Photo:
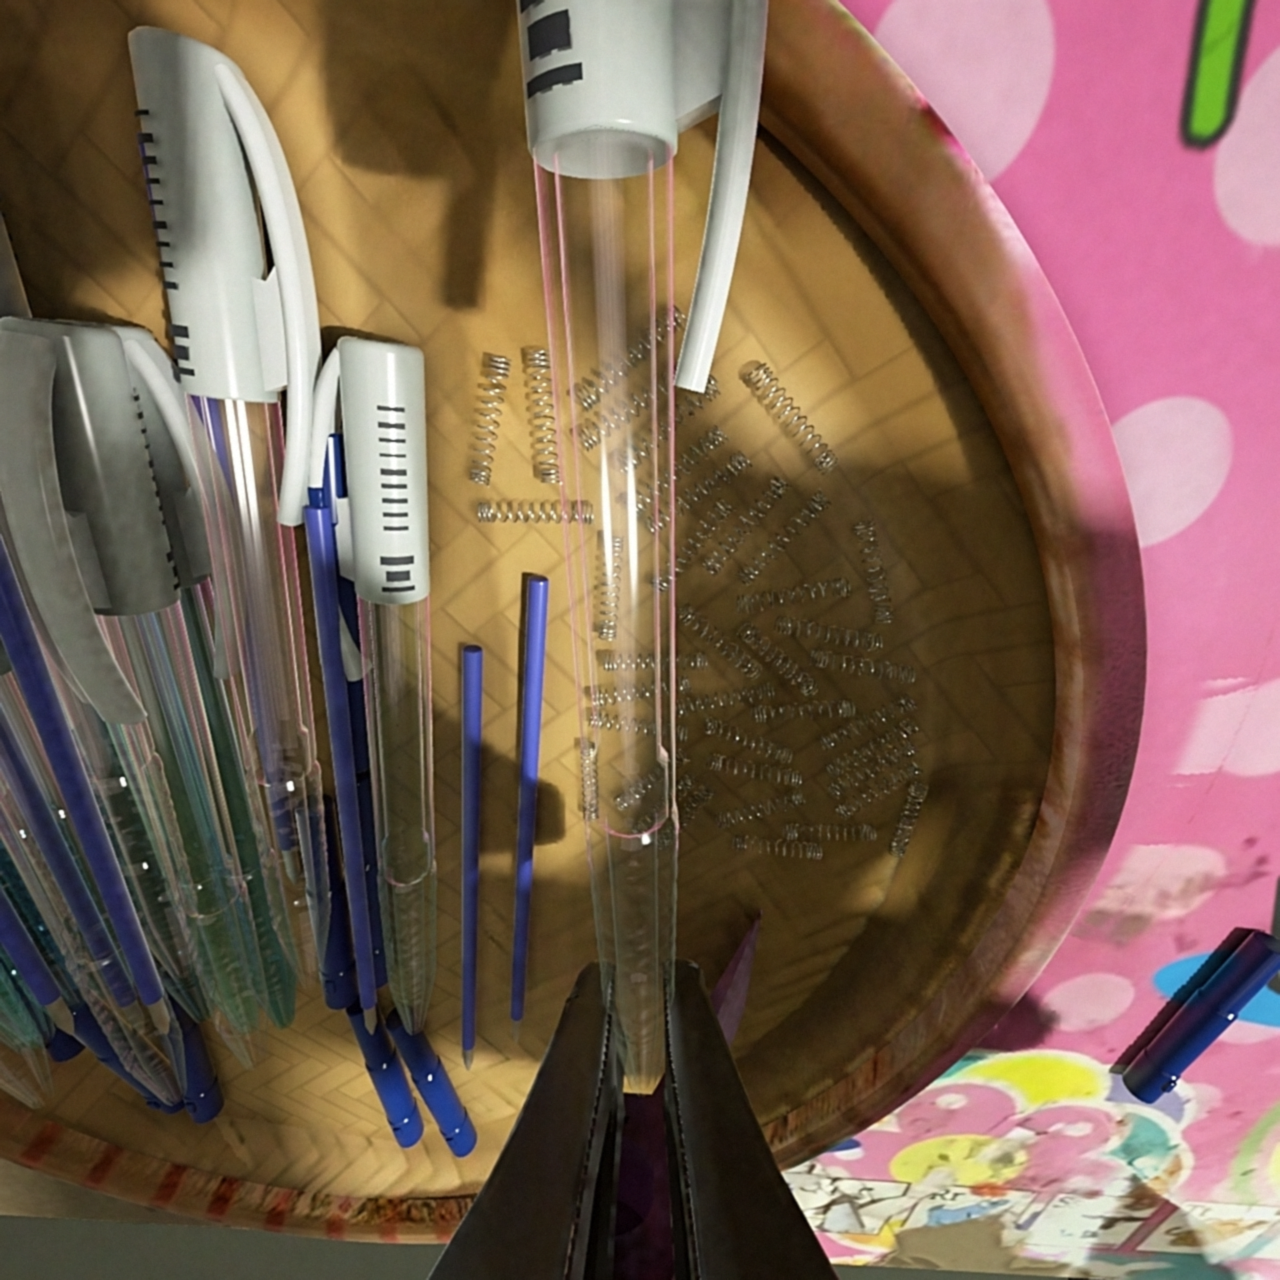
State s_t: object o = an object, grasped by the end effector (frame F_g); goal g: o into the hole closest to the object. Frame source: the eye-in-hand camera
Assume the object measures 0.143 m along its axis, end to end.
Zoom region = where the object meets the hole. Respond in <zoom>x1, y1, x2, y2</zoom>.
<zoom>360, 800, 840, 1280</zoom>
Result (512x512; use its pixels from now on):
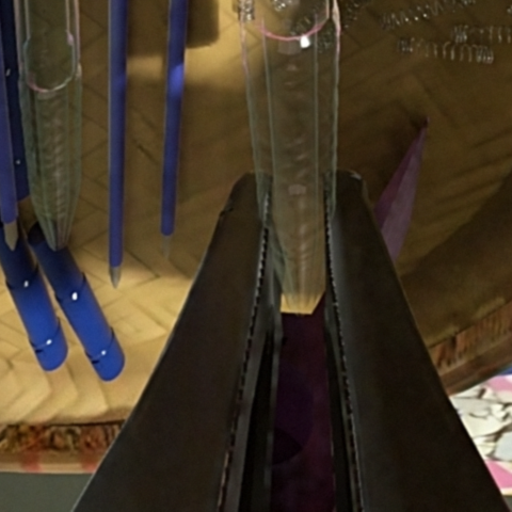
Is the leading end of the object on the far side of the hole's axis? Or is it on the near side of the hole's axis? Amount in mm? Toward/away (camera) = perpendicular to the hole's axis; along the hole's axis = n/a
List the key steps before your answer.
Leading end at (301, 300), hole at (274, 408)
Gap along the axis ≈ 7.0 mm
Pushed straight in, it lands at (299, 328)
Its miss has a component of 81.8 px to the far side
Scale that way ≈ 8.92 px/mm
Offset = 81.8 / 8.92 = 9.2 mm
So: Far side, 9.2 mm
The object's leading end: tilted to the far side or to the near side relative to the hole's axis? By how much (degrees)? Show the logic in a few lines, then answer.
Leading end at (301, 300)
30 mm back along its center line: (296, 150)
If it were straight, that would be at (310, 155)
The difference has a component of 4.5 px to the far side
At about 7.69 px/mm, that's 4.5 / 7.69 = 0.6 mm
Its rear end leans asin(0.6 / 30) = 1° that way, so its leading end points to the near side
So: Near side, 1 degree
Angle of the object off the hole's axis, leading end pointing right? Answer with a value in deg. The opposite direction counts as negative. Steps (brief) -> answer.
Leading end at (301, 300)
30 mm back along its center line: (296, 150)
If it were straight, that would be at (310, 155)
The difference has a component of 14.4 px left
At about 8.46 px/mm, that's 14.4 / 8.46 = 1.7 mm
Its rear end leans asin(1.7 / 30) = 3° that way, so its leading end points right
So: 3
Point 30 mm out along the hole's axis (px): (278, 273)
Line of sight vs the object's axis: 28 degrees
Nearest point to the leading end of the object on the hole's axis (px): (275, 381)
